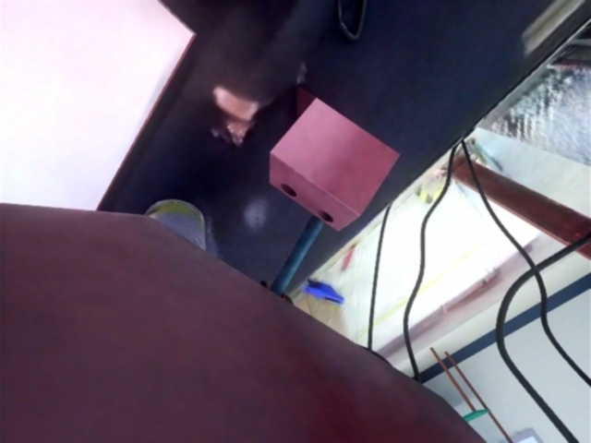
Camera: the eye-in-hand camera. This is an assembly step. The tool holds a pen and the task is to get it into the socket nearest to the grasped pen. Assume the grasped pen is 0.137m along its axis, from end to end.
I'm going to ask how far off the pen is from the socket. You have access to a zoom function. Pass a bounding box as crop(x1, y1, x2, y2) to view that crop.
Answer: crop(280, 170, 380, 270)
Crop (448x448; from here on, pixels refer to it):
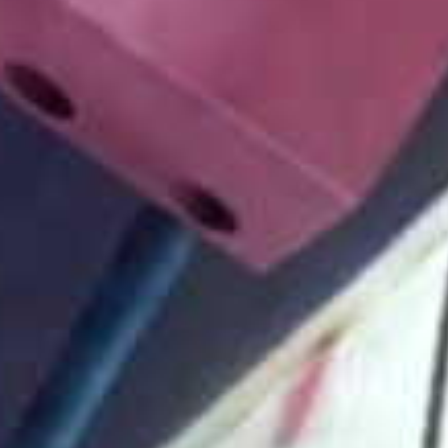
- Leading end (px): (170, 220)
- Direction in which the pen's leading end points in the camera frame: [0.50, -0.79, 0.35]
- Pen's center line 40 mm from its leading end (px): (54, 416)
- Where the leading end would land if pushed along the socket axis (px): (186, 196)
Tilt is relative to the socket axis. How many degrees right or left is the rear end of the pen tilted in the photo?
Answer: 4° right.
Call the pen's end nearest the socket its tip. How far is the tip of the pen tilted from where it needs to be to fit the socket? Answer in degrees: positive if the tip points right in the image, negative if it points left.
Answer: -4°
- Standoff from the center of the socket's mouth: 0.54 cm
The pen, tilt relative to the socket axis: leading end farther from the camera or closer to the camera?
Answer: Farther
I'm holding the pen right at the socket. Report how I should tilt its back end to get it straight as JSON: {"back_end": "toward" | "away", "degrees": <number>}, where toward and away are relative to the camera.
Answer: {"back_end": "away", "degrees": 5}
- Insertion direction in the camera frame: [0.57, -0.78, 0.26]
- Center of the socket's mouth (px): (201, 206)
